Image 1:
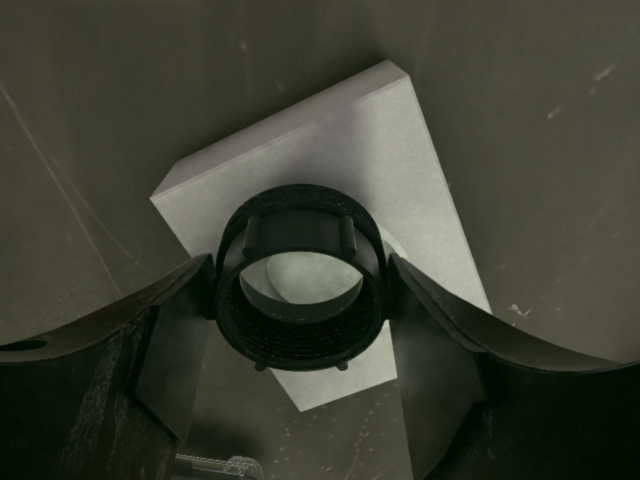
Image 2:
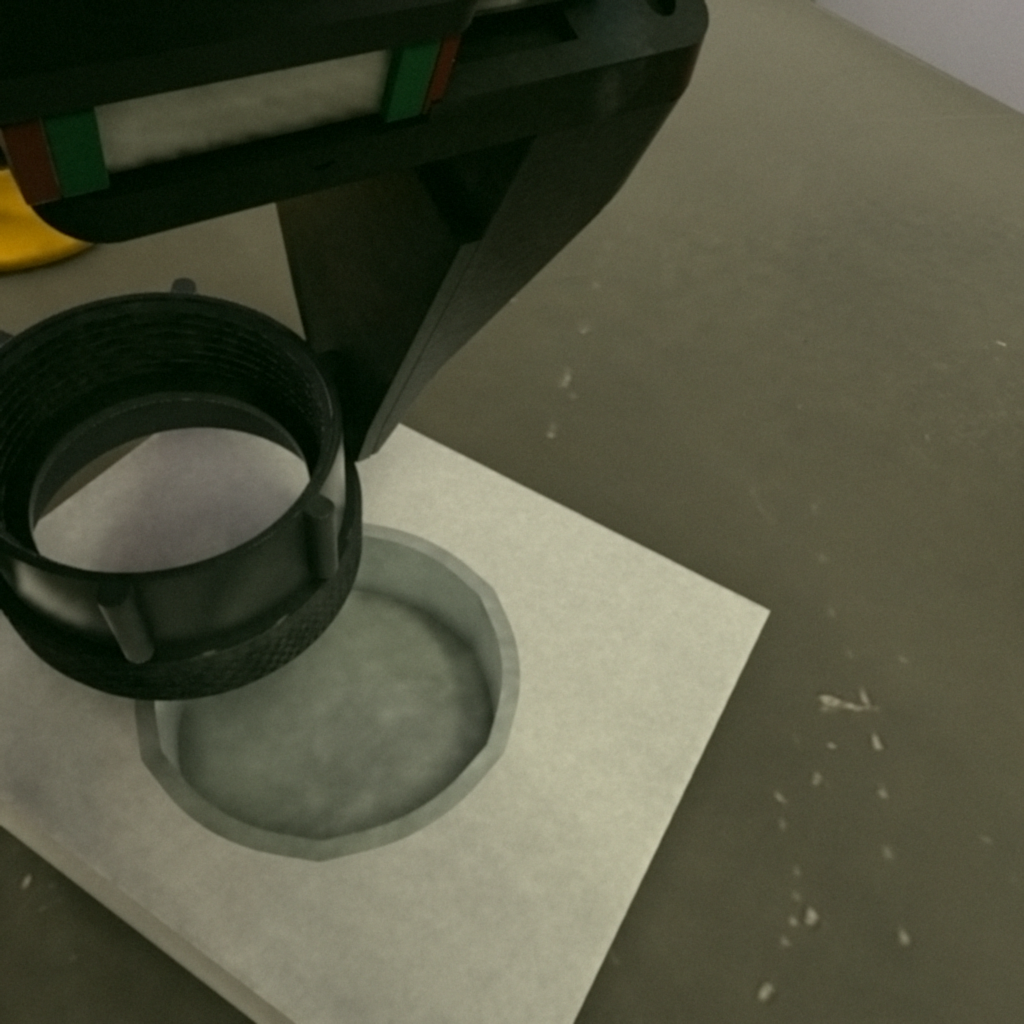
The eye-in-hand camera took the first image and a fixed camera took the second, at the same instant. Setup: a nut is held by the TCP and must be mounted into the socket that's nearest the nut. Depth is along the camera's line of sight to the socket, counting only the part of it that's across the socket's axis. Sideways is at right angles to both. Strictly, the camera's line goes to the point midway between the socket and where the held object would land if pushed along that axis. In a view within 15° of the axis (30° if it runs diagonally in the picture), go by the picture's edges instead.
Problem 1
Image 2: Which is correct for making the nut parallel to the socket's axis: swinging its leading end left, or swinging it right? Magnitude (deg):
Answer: 0°

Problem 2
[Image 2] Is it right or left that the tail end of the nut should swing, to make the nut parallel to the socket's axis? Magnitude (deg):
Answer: 0°

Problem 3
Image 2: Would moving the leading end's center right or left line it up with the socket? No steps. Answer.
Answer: Right

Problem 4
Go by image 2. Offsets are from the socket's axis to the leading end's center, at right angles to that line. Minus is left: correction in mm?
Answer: 18 mm

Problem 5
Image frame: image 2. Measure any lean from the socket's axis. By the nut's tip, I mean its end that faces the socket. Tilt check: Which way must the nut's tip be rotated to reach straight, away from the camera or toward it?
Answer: The tip must be rotated 6° toward the camera.

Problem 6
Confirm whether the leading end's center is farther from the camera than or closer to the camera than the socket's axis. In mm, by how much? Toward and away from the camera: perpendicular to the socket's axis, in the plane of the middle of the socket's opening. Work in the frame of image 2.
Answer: 21 mm farther

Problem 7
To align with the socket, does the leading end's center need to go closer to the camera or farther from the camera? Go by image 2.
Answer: Closer
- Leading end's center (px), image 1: (303, 252)
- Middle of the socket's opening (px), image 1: (334, 286)
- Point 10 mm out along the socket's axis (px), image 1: (335, 301)
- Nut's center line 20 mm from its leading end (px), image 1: (302, 289)
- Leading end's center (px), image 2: (193, 544)
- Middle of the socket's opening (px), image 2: (334, 666)
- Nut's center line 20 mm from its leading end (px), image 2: (171, 472)
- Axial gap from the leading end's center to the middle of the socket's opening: 15 mm
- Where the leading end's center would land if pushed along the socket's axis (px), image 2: (208, 594)
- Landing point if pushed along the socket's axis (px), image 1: (302, 233)
